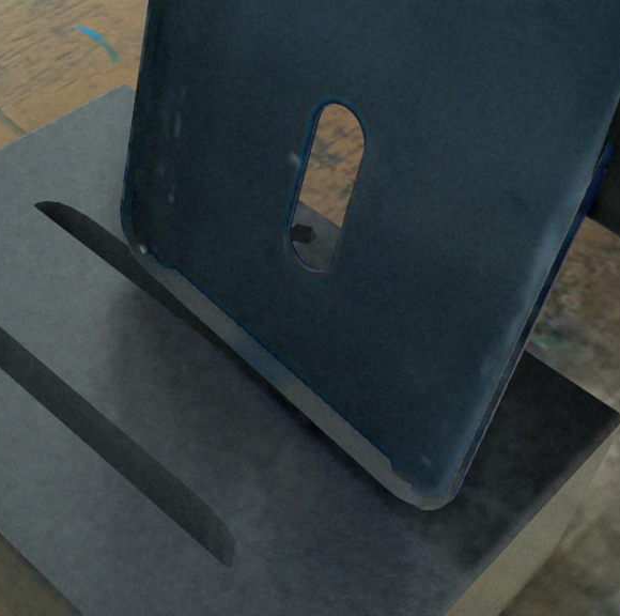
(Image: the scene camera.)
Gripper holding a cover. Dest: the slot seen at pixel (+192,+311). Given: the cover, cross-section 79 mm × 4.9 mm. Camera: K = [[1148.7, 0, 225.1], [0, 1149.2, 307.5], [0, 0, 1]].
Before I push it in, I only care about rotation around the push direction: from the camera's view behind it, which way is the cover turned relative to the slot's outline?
Clockwise

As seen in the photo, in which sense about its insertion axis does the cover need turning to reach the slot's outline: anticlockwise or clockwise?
anticlockwise

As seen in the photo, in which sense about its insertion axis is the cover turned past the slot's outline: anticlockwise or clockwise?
clockwise

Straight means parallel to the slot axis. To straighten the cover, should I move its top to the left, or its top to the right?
Top to the left

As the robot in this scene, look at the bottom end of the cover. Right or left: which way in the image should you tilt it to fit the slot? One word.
right

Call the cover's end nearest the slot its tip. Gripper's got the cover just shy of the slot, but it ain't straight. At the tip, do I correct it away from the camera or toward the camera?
Away

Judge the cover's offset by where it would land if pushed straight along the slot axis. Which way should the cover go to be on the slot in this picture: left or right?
left

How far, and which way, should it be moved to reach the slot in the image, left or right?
14.0 mm left

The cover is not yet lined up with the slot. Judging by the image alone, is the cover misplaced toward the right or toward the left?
Toward the right

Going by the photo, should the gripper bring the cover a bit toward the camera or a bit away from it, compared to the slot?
A bit away from the camera, 14.4 mm.
